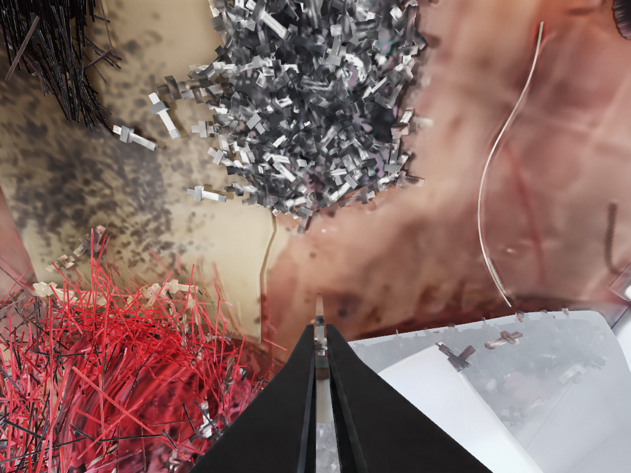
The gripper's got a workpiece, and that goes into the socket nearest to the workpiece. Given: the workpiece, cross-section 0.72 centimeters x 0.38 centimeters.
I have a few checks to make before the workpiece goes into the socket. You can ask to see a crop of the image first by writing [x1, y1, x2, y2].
[280, 300, 380, 400]
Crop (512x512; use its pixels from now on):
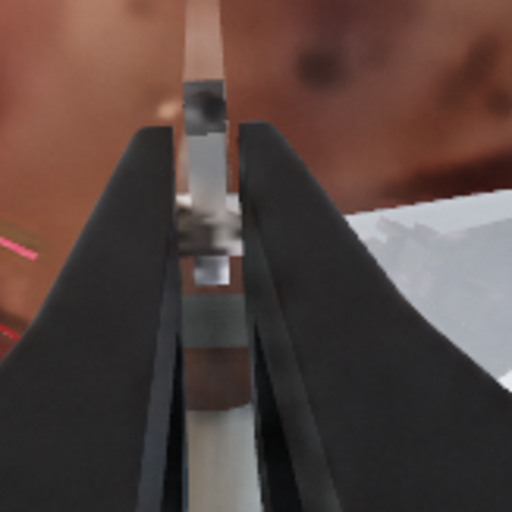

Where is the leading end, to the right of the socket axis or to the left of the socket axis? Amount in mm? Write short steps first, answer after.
Leading end at (211,278), socket at (207,320)
Gap along the axis ≈ 2.2 mm
Pushed straight in, it lands at (212,298)
Its miss has a component of 5.4 px to the right
Scale that way ≈ 11.4 px/mm
Offset = 5.4 / 11.4 = 0.5 mm
So: right, 0.5 mm

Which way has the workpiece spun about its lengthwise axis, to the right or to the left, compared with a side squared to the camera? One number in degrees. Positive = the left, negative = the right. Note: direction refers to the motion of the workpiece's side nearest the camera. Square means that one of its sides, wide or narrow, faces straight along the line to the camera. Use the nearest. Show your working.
Across its leading end, its midline runs from (194,279) to (228,278)
Square to the camera, that would run from (194,279) to (228,278)
So it's rolled about 0°
So: 0

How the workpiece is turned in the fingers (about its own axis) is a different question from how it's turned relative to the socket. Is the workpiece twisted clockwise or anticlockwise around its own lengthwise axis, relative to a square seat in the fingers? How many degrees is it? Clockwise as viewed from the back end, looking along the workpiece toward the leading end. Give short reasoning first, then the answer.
Across its leading end, its midline runs from (194,279) to (228,278)
Square in the fingers, that would run from (194,279) to (228,277)
So it's rolled about 1° clockwise
So: clockwise, 1°

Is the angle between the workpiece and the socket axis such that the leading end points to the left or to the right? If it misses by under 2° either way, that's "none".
none

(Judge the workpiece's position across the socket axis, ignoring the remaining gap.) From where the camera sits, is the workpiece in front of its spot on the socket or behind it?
behind

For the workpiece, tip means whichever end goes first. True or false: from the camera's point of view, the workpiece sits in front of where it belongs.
False

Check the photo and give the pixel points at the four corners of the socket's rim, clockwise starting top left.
(157,295), (256,293), (259,345), (156,347)

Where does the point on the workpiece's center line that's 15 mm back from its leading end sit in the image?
(205,138)

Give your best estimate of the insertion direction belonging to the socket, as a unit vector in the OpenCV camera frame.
[0.03, 0.93, 0.36]

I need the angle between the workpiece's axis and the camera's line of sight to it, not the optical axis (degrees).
45°

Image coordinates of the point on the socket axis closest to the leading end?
(206,300)
